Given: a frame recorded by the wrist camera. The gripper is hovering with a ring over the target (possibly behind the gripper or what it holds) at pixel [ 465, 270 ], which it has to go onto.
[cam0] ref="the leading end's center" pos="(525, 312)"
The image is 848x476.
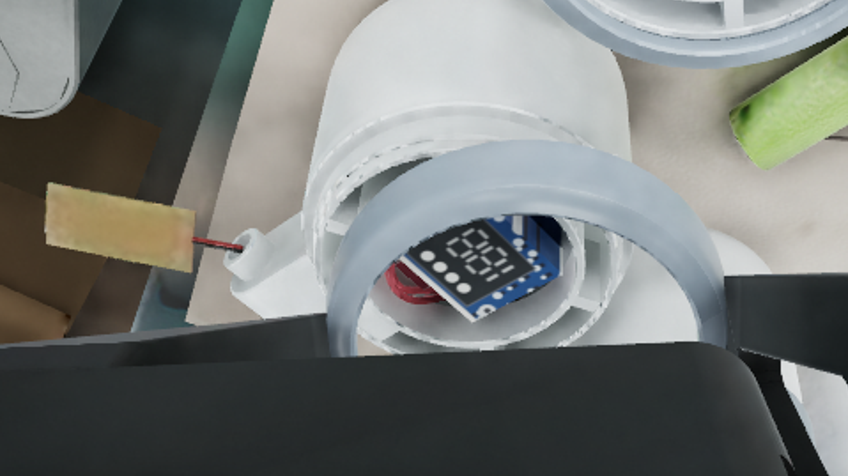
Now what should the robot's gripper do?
Tilt the ring's tail end 9 deg to the far side, pivoting on its leading end. Move the ring 9.9 mm left and 8.9 mm to the far side. Then push it straight on.
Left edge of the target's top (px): (312, 265)
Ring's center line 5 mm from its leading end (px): (525, 332)
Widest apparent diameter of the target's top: 305 px
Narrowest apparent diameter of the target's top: 220 px
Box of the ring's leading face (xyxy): [329, 138, 725, 454]
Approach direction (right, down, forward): [0.04, -0.70, 0.71]
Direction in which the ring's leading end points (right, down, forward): [0.04, -0.59, 0.81]
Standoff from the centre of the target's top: 17.8 mm
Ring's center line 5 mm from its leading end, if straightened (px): (525, 336)
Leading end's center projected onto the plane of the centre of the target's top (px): (526, 233)
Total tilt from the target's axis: 9 deg
